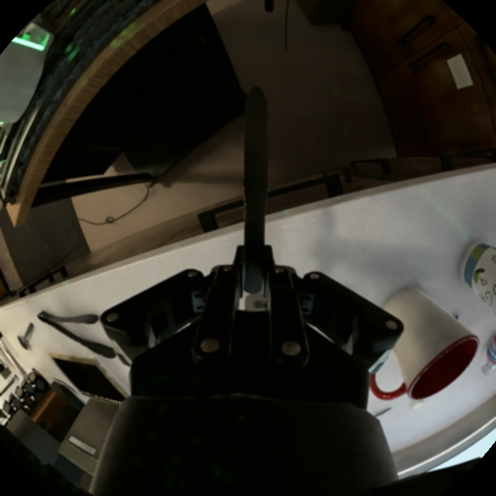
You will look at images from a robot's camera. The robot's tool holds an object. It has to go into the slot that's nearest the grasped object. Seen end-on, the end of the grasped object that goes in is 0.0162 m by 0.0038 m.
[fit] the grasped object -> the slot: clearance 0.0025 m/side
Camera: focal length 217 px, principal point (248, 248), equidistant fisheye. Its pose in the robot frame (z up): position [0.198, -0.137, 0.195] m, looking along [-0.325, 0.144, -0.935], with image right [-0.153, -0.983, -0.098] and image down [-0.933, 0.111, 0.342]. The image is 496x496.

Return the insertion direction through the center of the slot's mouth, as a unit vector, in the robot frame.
[-0.97, 0.00, -0.25]
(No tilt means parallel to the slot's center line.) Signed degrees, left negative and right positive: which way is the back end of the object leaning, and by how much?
+12°
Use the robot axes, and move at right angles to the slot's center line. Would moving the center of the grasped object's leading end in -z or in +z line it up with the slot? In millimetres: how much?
-z, 0.2 mm
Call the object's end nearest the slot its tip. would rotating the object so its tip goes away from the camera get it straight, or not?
yes
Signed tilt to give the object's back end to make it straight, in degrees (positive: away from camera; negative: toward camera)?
-16°
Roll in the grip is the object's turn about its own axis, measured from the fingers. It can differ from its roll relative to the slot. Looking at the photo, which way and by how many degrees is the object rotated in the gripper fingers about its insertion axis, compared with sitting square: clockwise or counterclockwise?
counterclockwise, 9°
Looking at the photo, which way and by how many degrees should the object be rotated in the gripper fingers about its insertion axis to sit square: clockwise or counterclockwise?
clockwise, 9°
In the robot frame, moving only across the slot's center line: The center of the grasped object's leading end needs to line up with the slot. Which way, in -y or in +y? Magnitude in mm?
-y, 9.1 mm
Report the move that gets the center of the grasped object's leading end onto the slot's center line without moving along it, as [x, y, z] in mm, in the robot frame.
[0.1, -9.1, -0.2]
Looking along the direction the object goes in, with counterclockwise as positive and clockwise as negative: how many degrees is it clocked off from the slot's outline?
11°
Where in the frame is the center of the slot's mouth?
(266, 303)
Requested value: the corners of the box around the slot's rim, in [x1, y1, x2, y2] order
[253, 298, 279, 308]
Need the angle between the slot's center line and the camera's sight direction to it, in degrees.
41°
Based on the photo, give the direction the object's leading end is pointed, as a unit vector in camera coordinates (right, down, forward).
[-0.02, 0.96, 0.29]
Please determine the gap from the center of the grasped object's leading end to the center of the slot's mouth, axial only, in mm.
13.4 mm
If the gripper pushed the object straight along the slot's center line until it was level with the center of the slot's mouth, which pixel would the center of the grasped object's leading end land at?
(255, 304)
